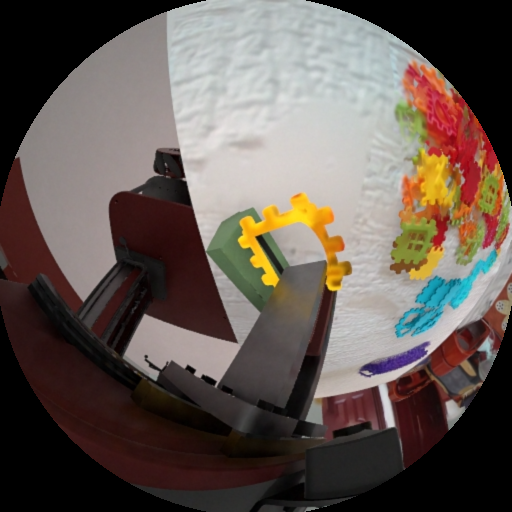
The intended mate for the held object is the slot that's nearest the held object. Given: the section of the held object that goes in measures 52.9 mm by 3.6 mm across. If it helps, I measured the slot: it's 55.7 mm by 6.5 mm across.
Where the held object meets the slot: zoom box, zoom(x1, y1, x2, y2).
zoom(90, 140, 390, 440)
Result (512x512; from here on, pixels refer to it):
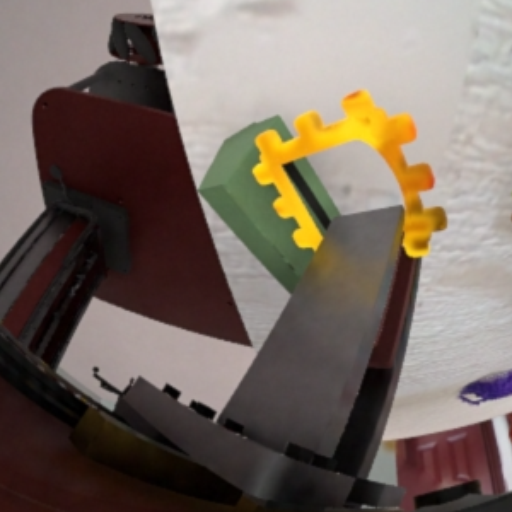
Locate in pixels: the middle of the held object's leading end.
(277,209)
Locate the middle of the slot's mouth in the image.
(312,200)
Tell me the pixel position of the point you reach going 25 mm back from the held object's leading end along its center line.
(339,195)
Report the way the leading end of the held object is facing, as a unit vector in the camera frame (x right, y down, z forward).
[-0.75, 0.19, 0.64]
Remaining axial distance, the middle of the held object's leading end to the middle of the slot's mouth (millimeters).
9 mm
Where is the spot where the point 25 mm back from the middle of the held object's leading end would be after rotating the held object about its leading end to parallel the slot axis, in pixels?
(340,200)
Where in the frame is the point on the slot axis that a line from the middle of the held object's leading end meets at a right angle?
(328,198)
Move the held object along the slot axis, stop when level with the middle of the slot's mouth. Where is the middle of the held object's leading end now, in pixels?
(260,211)
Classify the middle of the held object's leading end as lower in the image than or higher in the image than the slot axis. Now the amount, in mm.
1 mm lower
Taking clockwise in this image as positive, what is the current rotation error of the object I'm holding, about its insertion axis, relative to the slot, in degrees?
+9°
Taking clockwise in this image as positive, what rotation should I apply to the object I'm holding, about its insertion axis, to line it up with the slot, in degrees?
-9°
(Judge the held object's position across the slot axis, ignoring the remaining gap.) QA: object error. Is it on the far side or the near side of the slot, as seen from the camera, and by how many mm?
Near side, 34 mm
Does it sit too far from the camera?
No.
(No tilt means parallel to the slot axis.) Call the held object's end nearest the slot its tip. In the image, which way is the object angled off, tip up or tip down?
Tip down
